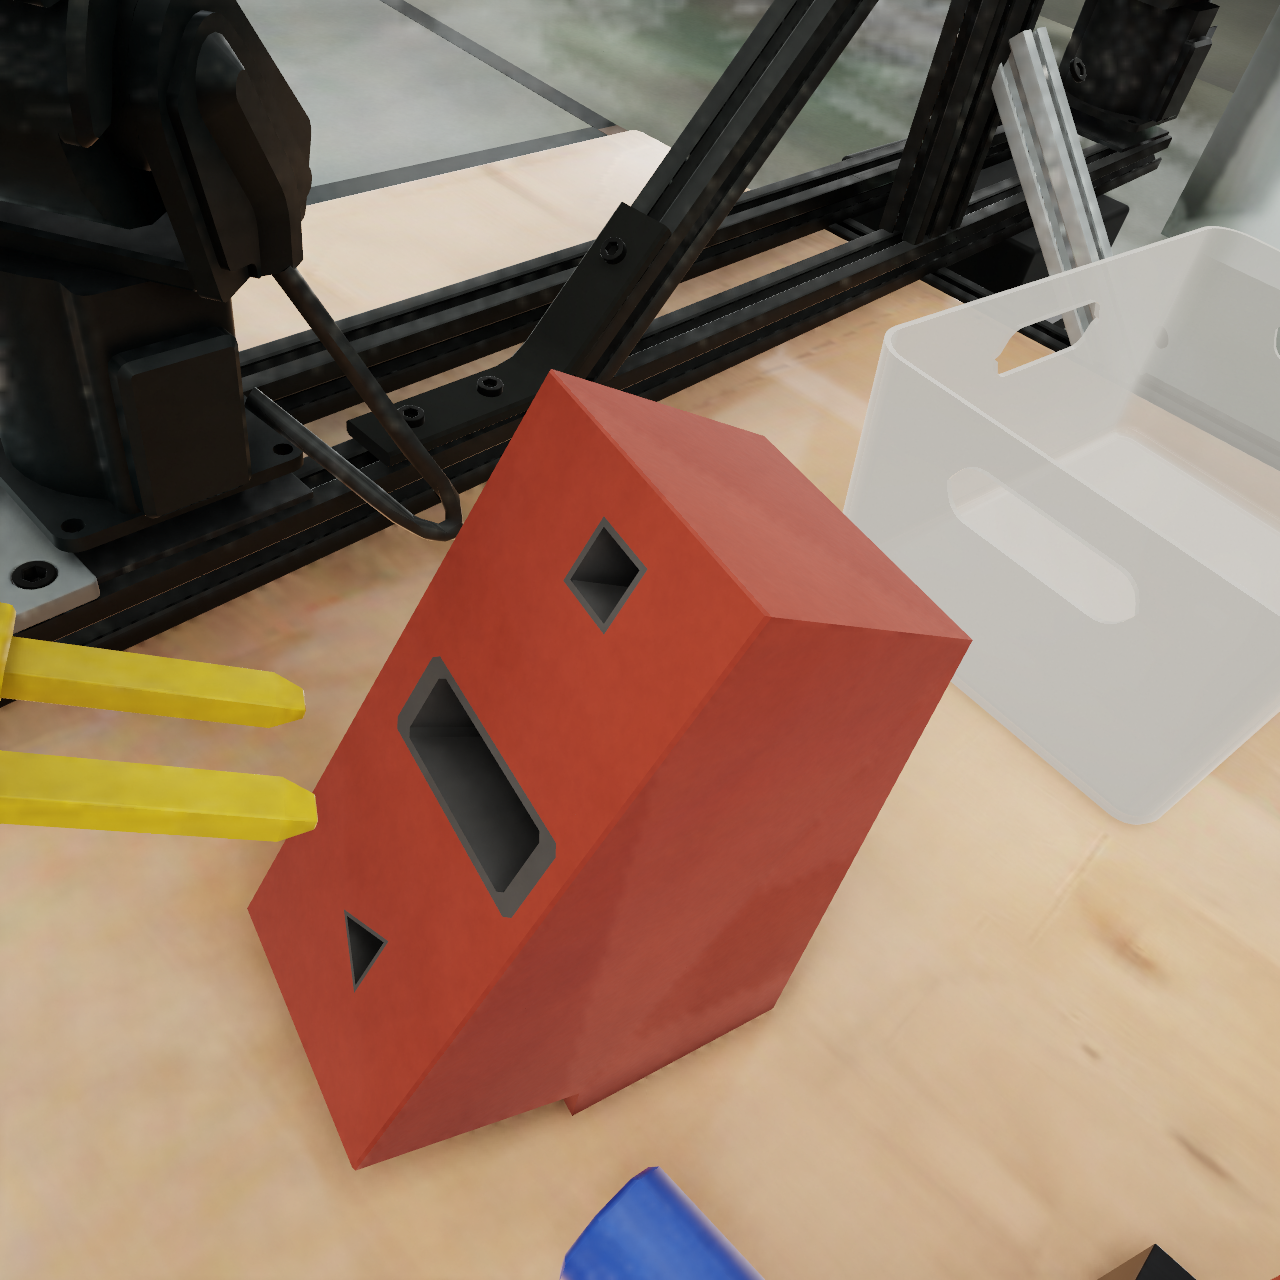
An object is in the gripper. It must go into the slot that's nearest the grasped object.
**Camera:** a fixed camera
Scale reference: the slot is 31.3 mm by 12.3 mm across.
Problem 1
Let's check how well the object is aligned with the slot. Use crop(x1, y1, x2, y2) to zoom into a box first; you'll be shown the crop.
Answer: crop(0, 300, 790, 1090)
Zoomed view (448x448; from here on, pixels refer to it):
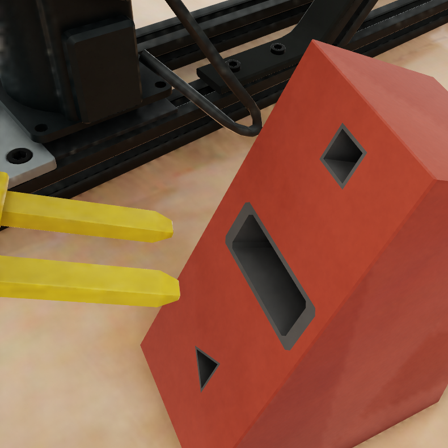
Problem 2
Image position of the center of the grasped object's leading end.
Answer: [175, 257]
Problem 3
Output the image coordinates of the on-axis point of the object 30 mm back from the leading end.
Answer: [14, 241]
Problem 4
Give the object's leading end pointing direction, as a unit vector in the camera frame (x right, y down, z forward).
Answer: [0.87, 0.15, 0.47]
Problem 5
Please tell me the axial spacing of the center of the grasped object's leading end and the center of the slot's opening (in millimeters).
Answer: 27 mm
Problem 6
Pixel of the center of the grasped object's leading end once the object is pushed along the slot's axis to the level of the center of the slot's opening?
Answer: [276, 255]
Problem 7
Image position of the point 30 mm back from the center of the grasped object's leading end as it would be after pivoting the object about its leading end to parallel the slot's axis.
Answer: [21, 262]
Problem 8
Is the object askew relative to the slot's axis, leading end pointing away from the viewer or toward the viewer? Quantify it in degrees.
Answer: toward, 17 degrees
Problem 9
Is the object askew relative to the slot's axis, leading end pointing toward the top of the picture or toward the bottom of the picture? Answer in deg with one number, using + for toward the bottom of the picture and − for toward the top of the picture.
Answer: 8
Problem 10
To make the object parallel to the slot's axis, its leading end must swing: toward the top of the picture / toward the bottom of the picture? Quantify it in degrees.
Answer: up, 8 degrees
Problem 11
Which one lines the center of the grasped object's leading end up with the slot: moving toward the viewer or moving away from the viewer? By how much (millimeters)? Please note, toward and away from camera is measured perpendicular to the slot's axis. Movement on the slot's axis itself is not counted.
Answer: away, 4 mm
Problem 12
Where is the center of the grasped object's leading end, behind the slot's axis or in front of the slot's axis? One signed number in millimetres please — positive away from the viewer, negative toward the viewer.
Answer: -4
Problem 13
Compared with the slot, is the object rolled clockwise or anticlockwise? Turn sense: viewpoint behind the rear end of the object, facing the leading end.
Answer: anticlockwise
